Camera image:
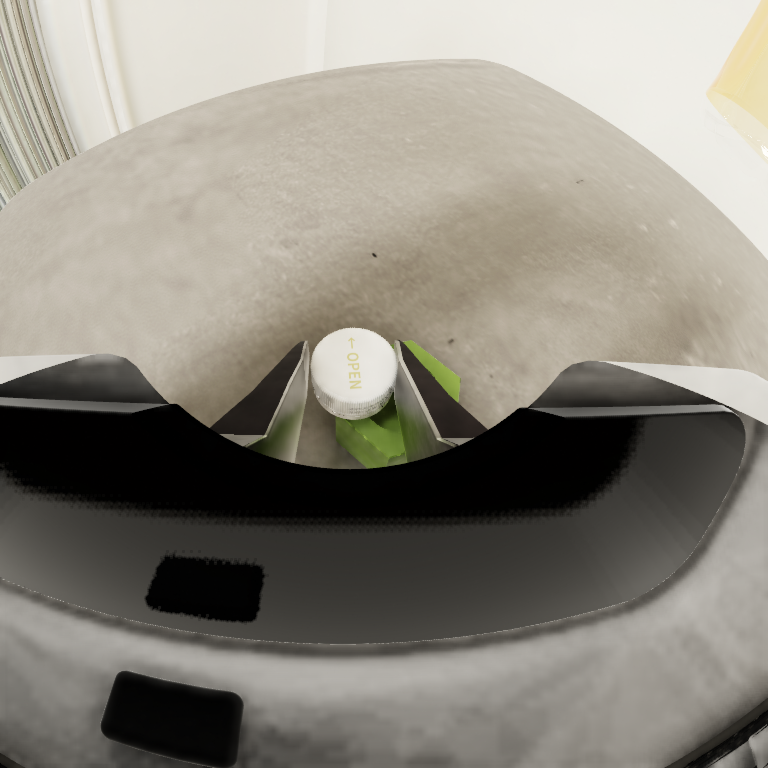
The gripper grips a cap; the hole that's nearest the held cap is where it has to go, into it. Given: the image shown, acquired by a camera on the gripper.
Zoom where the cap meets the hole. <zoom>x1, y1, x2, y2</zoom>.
<zoom>190, 240, 510, 560</zoom>
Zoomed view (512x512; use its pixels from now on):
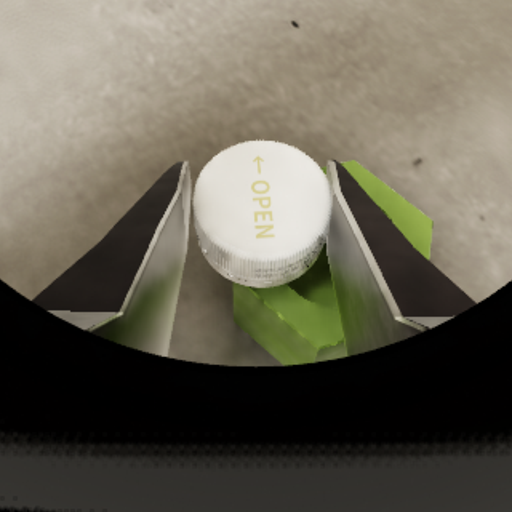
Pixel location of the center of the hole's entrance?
[338, 246]
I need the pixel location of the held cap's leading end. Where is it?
[261, 228]
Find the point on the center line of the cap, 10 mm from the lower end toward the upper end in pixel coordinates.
[262, 207]
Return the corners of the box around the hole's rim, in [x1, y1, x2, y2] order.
[272, 189, 402, 308]
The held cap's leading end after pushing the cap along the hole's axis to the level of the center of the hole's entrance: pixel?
[260, 232]
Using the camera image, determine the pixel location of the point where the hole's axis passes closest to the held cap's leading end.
[339, 242]
